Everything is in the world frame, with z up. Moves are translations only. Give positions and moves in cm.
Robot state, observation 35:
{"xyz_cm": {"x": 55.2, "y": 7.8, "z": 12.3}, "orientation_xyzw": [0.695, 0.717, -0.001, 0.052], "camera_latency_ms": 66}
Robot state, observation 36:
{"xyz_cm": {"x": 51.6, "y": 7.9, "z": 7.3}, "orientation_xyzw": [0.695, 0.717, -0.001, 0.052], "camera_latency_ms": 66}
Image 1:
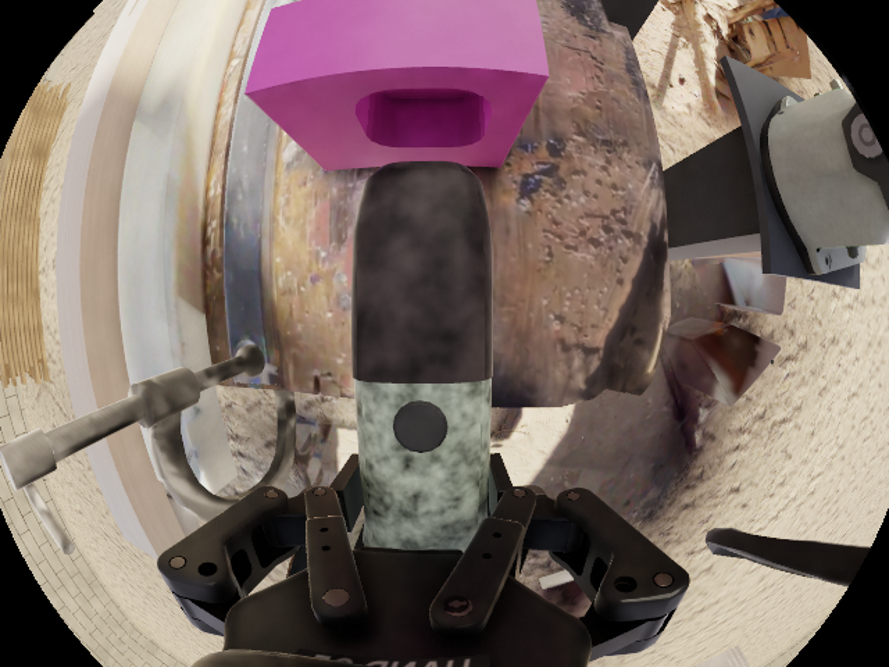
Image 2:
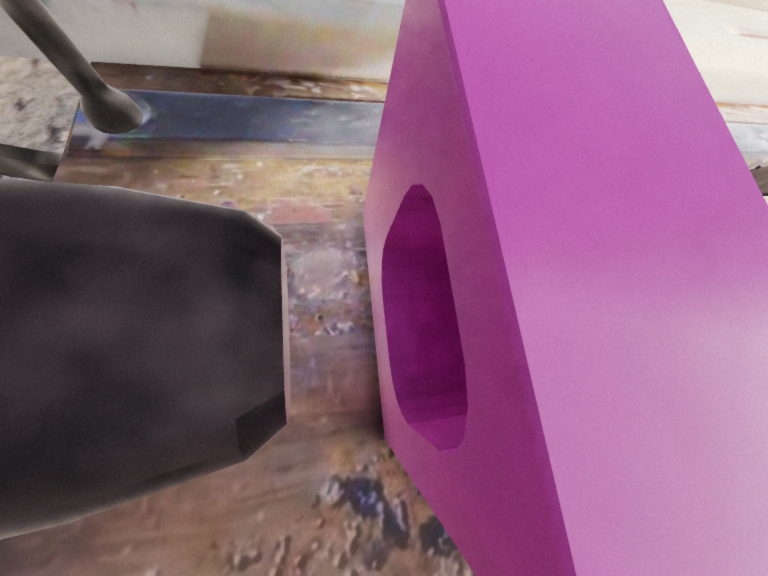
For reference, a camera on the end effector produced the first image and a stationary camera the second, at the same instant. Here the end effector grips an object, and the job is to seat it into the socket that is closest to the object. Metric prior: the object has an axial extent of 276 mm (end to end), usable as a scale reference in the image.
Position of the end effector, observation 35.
{"x": 55.2, "y": 7.8, "z": 12.3}
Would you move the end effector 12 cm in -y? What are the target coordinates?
{"x": 51.6, "y": -4.1, "z": 7.3}
